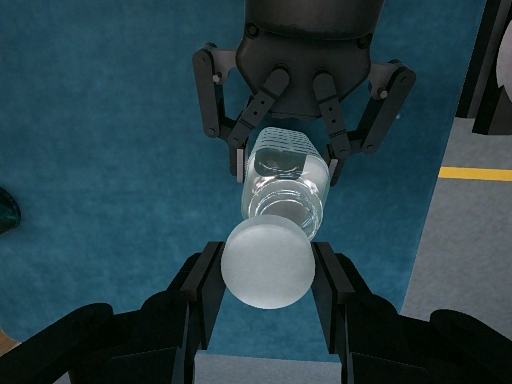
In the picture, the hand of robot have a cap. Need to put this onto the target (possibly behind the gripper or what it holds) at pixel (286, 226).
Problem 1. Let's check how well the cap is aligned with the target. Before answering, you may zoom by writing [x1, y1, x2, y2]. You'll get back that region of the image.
[200, 150, 370, 320]
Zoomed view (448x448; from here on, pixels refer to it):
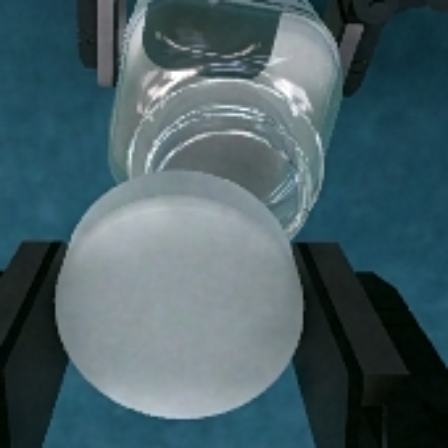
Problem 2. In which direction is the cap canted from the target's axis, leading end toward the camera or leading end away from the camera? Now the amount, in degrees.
7° away
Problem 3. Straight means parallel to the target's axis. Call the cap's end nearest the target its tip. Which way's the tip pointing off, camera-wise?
Away from the camera.
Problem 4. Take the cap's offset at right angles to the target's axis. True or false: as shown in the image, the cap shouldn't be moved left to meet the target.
True
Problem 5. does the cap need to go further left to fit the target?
no
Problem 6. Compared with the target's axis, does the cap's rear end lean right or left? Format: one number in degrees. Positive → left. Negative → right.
-1
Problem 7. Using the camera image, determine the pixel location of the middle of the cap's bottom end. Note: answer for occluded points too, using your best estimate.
(179, 277)
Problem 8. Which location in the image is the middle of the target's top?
(226, 201)
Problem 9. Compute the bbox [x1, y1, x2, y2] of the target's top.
[149, 130, 307, 266]
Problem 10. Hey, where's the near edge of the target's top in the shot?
(226, 128)
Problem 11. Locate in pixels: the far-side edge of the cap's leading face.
(182, 376)
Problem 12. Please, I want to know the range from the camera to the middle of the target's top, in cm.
13.5 cm
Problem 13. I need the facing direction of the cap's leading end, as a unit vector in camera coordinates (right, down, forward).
[0.06, -0.25, 0.97]
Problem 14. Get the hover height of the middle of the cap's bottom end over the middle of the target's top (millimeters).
26.0
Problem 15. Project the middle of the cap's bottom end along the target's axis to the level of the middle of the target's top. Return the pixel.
(182, 200)
